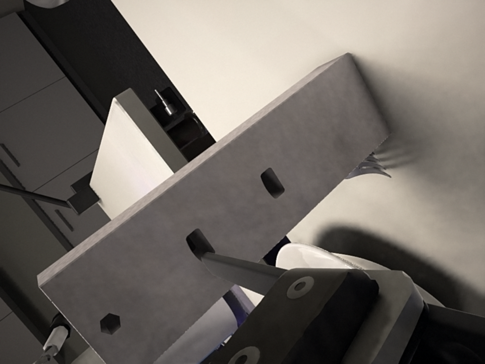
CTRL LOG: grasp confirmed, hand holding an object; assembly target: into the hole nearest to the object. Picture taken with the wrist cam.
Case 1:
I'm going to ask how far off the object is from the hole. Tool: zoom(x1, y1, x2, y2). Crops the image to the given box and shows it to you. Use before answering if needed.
zoom(110, 180, 250, 320)
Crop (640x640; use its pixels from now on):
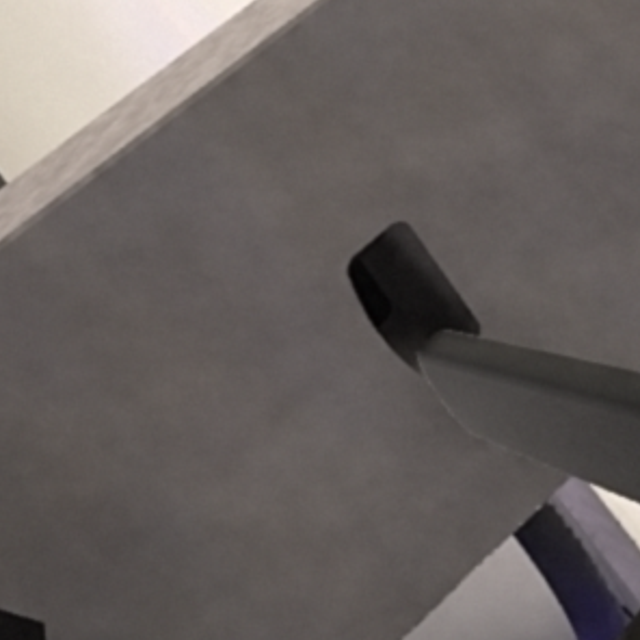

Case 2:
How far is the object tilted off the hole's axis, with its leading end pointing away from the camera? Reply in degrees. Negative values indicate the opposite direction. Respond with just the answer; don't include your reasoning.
+1

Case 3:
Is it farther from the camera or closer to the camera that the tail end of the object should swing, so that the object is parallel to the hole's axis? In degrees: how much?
farther, 1 degree

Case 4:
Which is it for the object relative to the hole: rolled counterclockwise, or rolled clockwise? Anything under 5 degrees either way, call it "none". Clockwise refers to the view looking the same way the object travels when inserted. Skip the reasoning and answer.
none

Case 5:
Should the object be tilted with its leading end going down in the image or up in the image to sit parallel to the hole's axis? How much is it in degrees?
0 degrees

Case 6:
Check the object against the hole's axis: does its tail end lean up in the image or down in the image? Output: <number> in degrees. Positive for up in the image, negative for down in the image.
0

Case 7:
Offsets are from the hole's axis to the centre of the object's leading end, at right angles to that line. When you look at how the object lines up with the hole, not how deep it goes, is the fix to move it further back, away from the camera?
Yes

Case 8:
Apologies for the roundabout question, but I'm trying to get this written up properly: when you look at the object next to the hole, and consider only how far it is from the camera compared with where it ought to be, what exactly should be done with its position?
Move it farther from the camera

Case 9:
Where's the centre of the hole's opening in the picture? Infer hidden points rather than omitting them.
[411, 302]

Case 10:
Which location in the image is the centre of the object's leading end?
[450, 380]

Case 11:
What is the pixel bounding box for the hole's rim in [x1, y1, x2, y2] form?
[347, 222, 480, 377]

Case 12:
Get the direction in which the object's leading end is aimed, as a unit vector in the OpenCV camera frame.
[-0.45, 0.05, 0.89]

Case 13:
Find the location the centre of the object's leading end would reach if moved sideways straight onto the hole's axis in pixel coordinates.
[523, 328]

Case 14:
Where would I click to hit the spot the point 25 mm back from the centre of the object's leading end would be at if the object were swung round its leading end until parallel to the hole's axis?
[597, 427]

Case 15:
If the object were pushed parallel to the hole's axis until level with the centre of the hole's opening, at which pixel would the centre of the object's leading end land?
[345, 347]
